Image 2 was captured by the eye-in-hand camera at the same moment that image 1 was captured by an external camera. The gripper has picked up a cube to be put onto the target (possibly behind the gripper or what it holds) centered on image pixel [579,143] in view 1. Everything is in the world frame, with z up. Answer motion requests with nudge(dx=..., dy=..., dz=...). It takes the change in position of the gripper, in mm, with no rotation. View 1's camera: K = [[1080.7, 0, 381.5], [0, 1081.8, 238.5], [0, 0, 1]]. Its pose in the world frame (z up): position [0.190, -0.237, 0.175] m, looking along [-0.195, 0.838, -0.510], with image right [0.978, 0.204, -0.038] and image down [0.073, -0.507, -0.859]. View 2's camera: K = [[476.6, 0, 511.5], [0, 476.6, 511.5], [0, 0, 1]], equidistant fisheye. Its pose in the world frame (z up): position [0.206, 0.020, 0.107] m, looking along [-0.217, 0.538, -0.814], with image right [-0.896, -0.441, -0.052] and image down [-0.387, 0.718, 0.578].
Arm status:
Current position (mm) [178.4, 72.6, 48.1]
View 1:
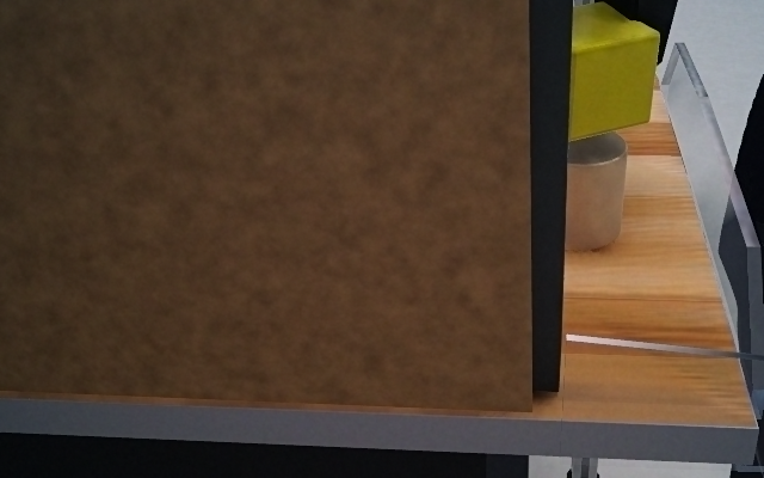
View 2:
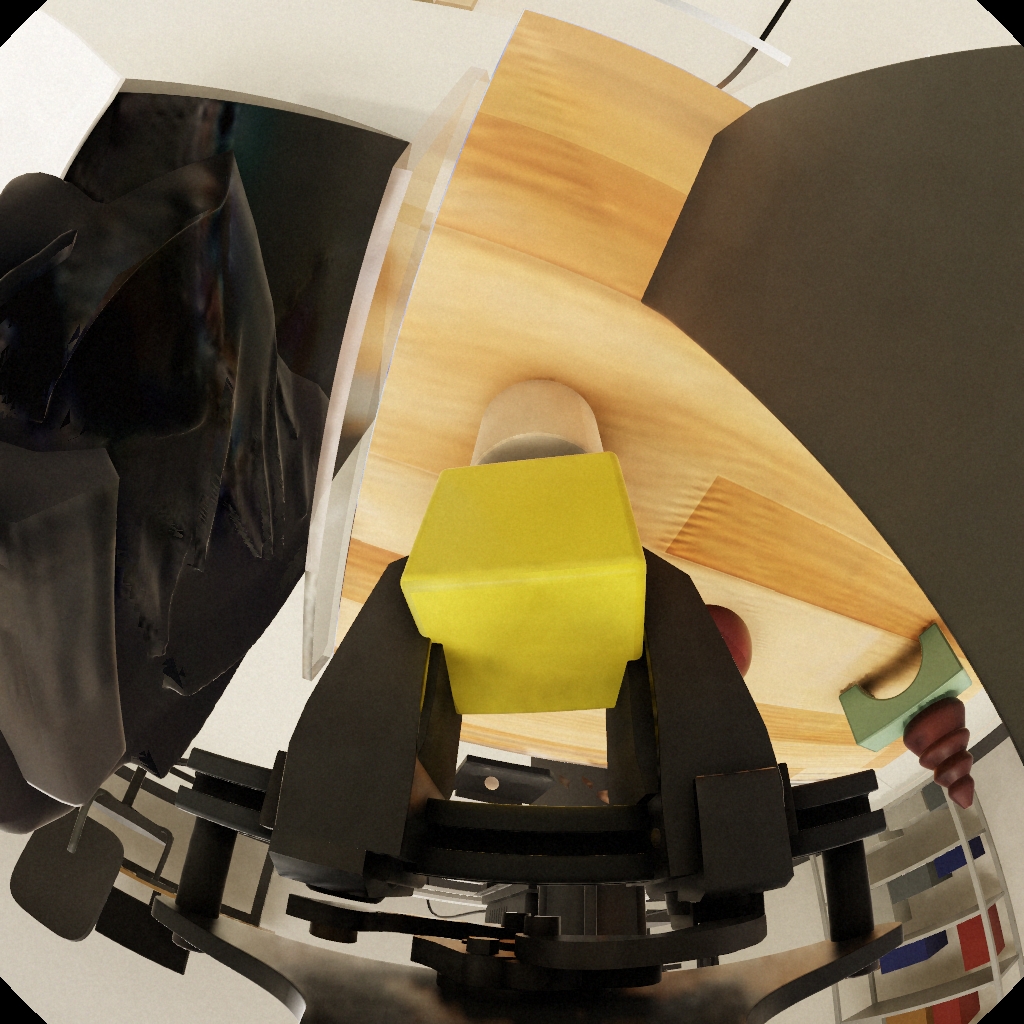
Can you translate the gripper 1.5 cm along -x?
nudge(dx=-15.0, dy=0.0, dz=0.0)
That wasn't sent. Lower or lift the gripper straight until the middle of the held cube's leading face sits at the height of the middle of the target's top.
nudge(dx=0.0, dy=0.0, dz=-9.6)
